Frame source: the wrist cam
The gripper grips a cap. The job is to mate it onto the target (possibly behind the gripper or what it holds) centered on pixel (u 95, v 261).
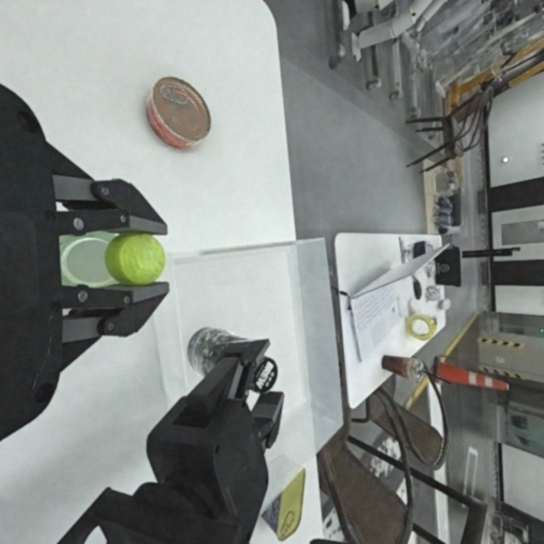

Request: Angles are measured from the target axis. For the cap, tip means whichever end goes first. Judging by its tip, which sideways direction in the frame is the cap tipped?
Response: Left

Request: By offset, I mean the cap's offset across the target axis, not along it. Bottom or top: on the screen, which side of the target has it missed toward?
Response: top

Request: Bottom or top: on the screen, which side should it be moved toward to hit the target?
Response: bottom

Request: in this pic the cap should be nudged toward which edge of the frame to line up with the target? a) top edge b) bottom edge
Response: b

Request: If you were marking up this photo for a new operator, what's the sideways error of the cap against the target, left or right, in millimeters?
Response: Right, 15 mm
